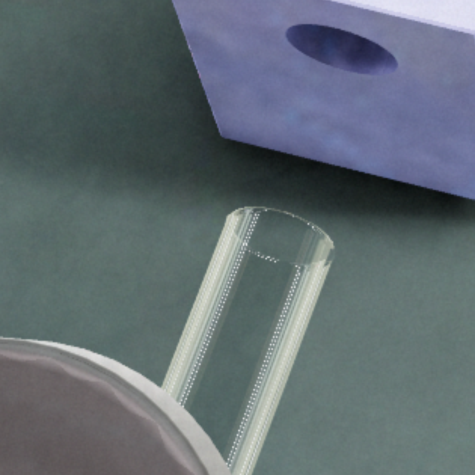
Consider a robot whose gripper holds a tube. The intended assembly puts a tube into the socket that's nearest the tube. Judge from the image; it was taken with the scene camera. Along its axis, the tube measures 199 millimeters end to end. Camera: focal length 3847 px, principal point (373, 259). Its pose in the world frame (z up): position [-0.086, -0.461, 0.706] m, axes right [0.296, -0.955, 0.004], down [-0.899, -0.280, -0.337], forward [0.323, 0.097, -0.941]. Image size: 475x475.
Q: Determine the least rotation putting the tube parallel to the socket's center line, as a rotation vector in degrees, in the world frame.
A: [0, -13, 0]
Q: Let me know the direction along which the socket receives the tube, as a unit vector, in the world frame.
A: [1.00, 0.00, 0.00]
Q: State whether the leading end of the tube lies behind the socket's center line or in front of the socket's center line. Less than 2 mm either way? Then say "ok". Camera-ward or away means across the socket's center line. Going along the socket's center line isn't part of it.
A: Behind
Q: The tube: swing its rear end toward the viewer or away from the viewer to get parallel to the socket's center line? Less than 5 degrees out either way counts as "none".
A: Away
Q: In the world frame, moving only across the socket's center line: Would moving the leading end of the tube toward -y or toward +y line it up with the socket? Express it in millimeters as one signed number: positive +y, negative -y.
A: 0
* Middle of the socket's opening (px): (341, 49)
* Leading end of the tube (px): (281, 235)
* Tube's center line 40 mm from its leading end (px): (210, 419)
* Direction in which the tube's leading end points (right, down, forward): [0.29, -0.80, 0.52]
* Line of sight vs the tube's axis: 59 degrees
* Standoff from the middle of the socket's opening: 36 mm
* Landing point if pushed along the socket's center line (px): (342, 55)
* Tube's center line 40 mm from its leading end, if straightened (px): (211, 439)
